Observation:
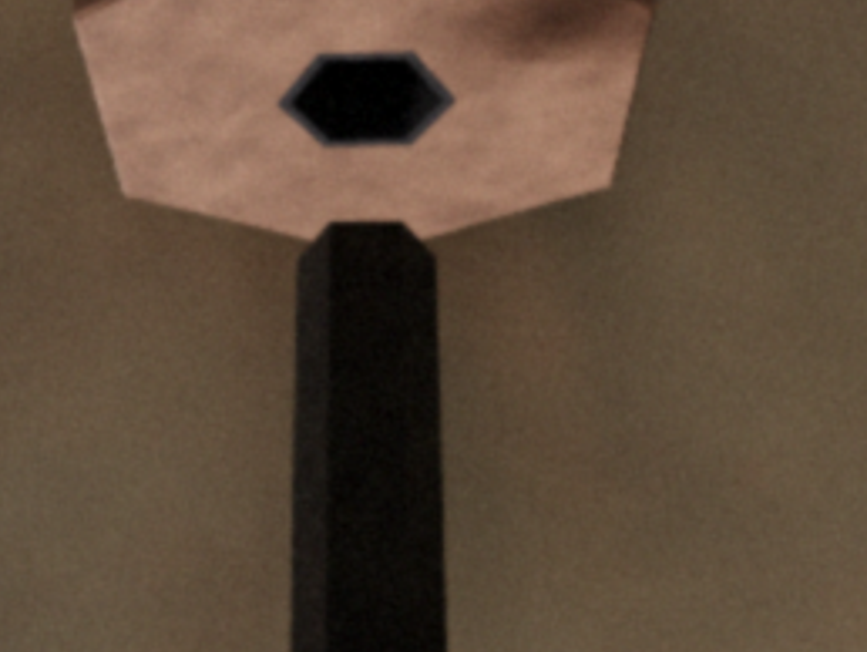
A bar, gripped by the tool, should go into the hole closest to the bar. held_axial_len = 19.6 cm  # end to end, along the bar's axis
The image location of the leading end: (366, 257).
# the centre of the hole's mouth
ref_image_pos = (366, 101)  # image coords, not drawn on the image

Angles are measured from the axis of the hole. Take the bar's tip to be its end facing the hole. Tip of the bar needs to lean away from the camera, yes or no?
No
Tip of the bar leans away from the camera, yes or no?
Yes
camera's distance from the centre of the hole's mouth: 12.1 cm
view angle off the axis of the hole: 51°
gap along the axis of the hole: 15.3 mm
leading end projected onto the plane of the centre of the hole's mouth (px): (364, 101)
